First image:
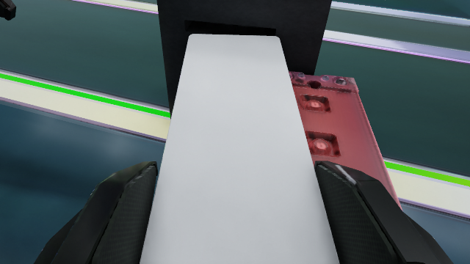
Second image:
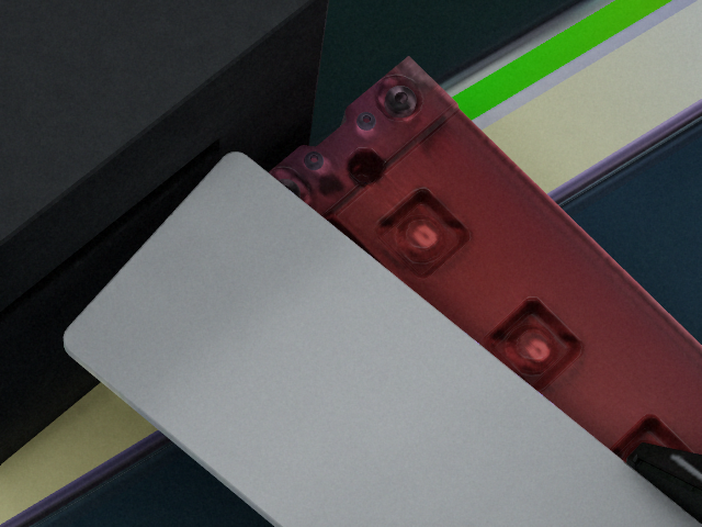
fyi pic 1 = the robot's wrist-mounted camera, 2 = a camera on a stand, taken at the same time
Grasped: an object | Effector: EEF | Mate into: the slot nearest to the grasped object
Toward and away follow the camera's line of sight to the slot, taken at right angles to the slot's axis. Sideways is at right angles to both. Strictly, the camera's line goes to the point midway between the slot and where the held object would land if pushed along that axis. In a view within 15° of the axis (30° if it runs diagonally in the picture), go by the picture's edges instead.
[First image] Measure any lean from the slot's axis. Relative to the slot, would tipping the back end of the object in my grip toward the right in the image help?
No
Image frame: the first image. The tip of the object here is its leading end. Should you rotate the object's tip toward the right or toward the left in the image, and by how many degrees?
Toward the right, 9.6°
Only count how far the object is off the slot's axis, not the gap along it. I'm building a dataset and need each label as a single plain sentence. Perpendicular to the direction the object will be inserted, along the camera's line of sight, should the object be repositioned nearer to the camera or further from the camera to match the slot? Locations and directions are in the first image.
It should be repositioned nearer to the camera.
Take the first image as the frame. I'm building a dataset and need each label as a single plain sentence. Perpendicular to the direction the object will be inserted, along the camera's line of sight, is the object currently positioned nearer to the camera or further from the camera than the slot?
It is positioned further from the camera.
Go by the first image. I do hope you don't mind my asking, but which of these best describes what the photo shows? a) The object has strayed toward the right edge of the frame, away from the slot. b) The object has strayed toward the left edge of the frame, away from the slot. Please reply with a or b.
a
